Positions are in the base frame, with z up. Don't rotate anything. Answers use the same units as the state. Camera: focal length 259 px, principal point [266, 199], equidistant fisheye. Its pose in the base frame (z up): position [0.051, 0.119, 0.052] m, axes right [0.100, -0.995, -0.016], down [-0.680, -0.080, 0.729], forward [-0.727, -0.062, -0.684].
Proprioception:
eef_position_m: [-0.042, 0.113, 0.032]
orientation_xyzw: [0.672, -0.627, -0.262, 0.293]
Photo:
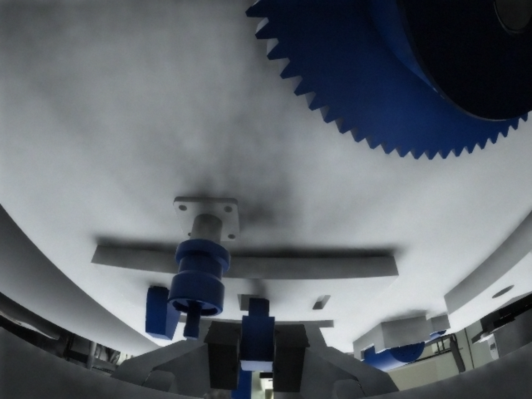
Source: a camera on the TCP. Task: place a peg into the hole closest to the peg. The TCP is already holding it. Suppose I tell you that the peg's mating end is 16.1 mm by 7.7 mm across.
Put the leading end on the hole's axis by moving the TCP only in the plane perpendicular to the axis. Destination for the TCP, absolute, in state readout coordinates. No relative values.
[-0.042, 0.116, 0.032]
